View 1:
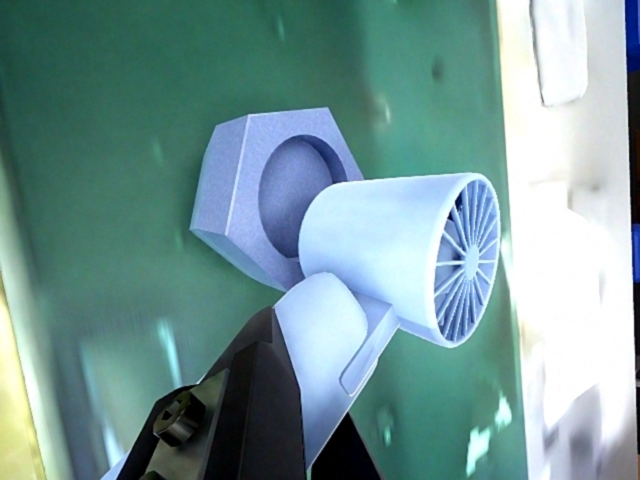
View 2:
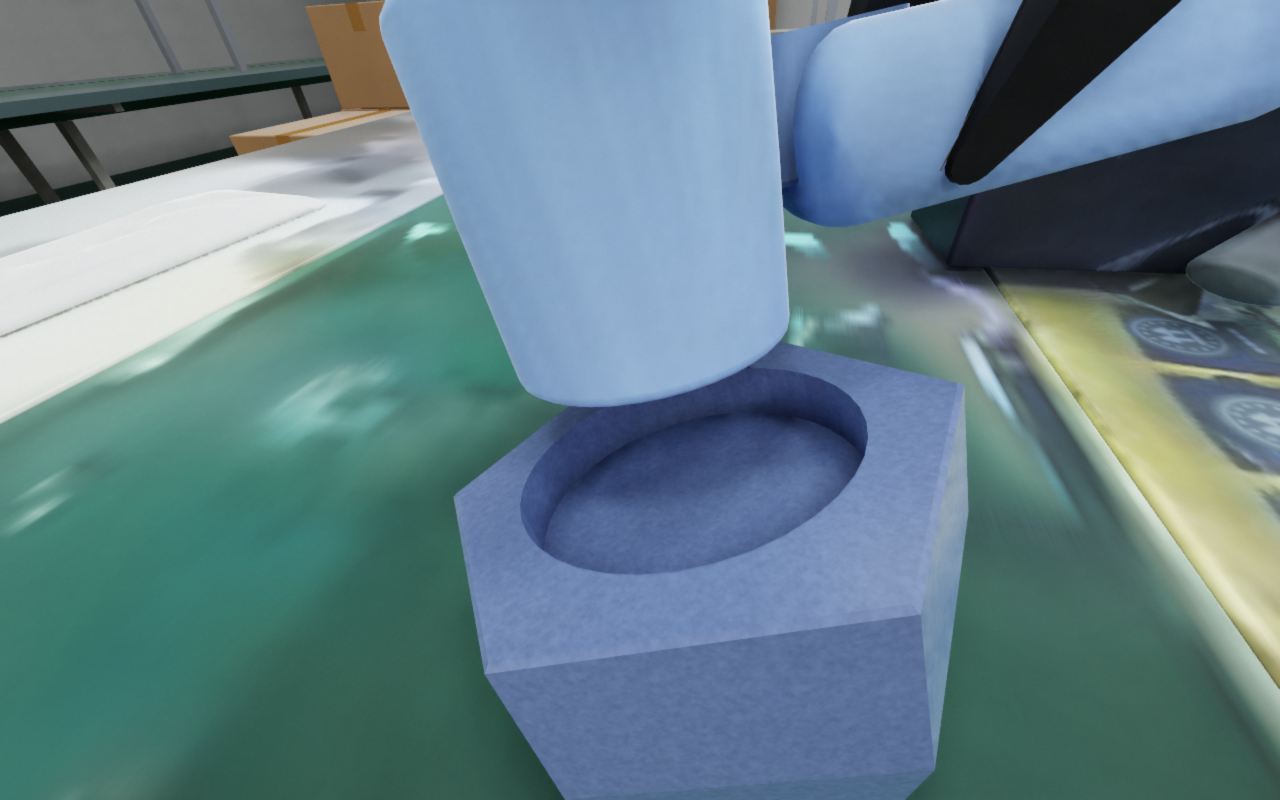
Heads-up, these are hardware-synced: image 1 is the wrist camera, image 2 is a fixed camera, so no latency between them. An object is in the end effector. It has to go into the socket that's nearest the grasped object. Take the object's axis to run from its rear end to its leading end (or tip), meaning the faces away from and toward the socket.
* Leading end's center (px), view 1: [342, 240]
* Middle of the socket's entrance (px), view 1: [311, 200]
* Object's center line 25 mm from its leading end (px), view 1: [388, 248]
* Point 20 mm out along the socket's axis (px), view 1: [345, 201]
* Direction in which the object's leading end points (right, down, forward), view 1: [-0.67, -0.12, 0.73]
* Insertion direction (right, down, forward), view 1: [-0.73, -0.12, 0.68]
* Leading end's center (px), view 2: [651, 342]
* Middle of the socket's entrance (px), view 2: [681, 443]
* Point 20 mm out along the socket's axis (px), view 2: [647, 333]
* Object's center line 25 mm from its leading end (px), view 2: [619, 208]
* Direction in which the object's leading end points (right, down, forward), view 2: [0.22, 0.87, 0.44]
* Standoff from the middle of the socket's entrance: 12.4 mm
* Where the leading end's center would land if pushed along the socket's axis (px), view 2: [668, 398]
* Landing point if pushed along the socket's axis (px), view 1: [322, 237]
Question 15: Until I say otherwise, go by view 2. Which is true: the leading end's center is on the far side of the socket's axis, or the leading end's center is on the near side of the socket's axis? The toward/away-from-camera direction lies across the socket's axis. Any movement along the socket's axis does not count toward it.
Far side
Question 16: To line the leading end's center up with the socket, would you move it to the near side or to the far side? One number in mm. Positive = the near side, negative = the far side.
19.5
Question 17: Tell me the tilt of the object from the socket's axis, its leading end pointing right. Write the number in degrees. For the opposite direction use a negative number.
-3.8
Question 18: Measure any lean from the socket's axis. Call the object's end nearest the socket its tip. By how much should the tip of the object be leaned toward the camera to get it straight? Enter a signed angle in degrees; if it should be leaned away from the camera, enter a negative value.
2.5°
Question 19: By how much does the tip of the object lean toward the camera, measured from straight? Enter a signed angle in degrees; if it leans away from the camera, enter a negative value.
-2.5°
